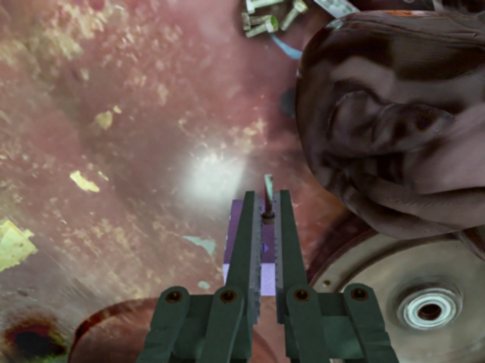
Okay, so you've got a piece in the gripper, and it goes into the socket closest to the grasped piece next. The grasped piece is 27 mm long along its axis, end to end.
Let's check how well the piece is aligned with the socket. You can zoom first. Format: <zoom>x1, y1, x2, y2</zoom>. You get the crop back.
<zoom>210, 150, 330, 270</zoom>
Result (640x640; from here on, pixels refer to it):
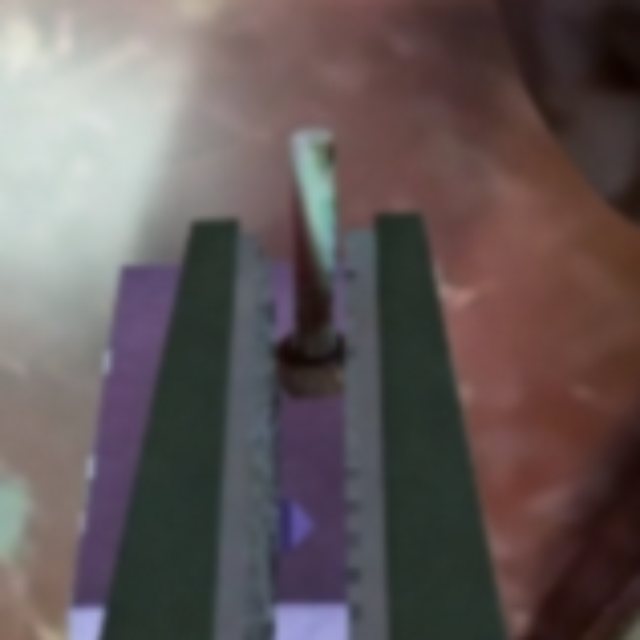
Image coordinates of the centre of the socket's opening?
[265, 525]
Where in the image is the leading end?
[314, 381]
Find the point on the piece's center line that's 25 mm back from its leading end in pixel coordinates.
[304, 154]
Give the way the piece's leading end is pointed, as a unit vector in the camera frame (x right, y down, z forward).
[0.06, 0.91, 0.40]
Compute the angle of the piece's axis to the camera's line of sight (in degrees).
60.6 degrees
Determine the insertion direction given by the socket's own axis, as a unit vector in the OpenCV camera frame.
[0.06, 0.89, 0.46]
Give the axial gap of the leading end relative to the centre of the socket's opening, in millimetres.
19.4 mm
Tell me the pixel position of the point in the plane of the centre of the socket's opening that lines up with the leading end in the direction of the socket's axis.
[319, 537]
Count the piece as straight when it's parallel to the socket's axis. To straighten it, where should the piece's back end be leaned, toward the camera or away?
It should be leaned toward the camera.
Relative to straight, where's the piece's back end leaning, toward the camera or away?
It's leaning away from the camera.
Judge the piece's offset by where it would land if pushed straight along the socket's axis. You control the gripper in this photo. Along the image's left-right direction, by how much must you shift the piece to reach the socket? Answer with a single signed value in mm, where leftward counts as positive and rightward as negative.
+5.6 mm
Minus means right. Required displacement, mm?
5.6 mm
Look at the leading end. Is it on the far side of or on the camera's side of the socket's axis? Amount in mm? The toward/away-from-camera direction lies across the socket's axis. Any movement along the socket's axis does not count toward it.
Camera's side, 2.4 mm
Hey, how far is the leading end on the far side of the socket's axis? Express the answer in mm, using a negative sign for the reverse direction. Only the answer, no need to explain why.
-2.4
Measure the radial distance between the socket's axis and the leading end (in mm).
6.1 mm
